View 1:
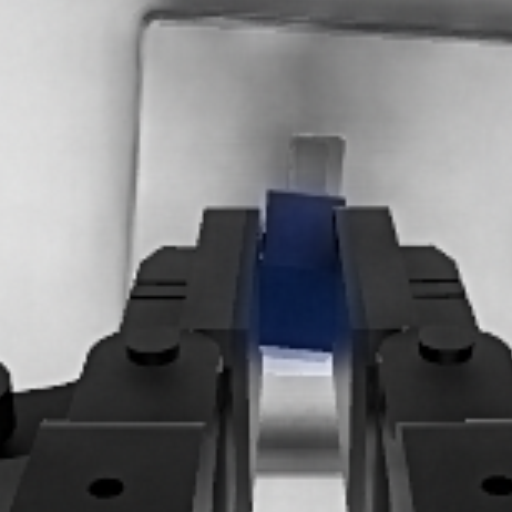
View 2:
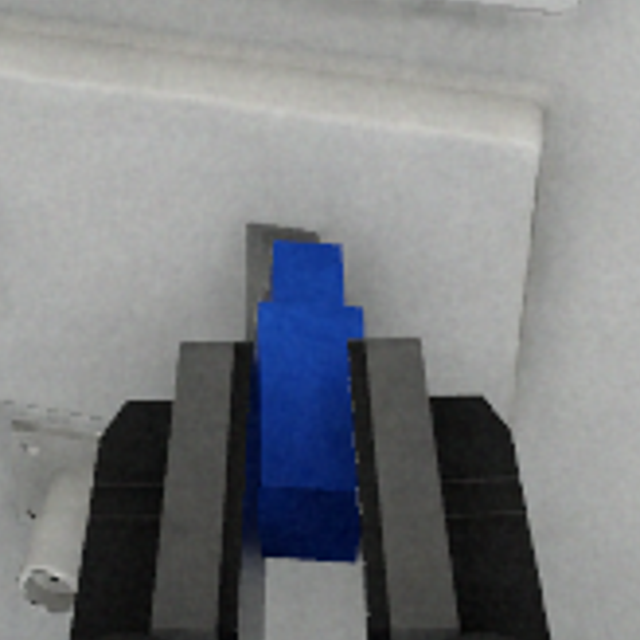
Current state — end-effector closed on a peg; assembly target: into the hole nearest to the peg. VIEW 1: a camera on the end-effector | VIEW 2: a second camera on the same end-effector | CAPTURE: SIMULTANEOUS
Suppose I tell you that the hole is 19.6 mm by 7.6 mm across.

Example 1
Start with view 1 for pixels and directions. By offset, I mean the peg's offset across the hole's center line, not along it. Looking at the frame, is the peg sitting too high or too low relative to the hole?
Too low
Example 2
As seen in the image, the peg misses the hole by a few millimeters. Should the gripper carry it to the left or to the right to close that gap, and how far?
To the right, 3.6 mm
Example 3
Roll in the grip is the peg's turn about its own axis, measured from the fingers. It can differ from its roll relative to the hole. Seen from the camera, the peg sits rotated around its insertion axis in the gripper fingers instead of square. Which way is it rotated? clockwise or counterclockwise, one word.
clockwise
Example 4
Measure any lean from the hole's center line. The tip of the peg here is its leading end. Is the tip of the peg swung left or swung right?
It's swung right.
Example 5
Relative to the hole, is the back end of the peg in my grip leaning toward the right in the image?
No
